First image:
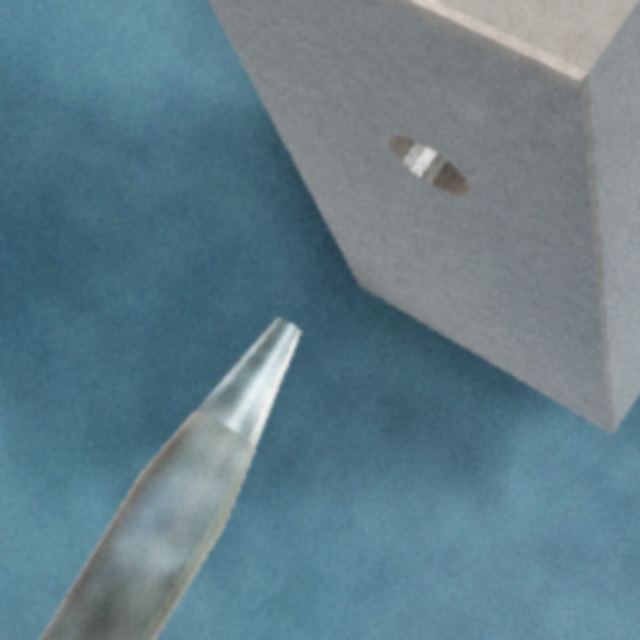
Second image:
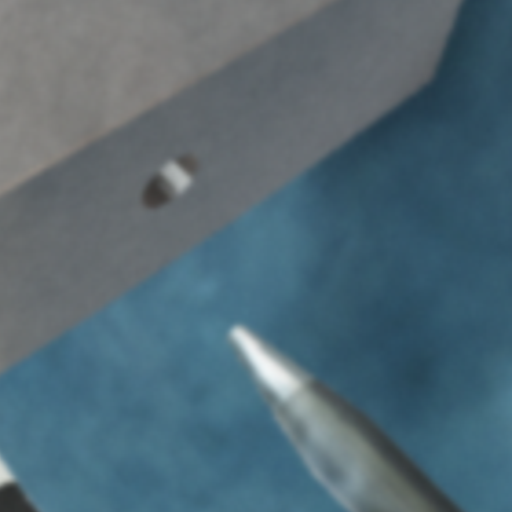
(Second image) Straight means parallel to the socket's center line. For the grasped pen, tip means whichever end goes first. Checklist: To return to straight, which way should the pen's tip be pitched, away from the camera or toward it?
The tip should be pitched 6° toward the camera.
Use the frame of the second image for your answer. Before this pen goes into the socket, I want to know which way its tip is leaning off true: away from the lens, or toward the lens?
Away from the lens
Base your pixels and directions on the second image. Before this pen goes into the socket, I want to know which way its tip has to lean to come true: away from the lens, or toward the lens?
Toward the lens
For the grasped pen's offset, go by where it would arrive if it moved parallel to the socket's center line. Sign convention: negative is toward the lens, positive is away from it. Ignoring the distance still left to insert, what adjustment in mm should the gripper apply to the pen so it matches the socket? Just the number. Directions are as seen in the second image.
4.3
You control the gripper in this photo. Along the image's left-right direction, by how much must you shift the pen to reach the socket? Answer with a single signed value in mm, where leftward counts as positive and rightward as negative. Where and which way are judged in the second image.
-7.7 mm
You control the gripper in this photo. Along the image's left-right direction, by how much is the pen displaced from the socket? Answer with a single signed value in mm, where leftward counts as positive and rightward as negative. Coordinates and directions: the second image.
+7.7 mm
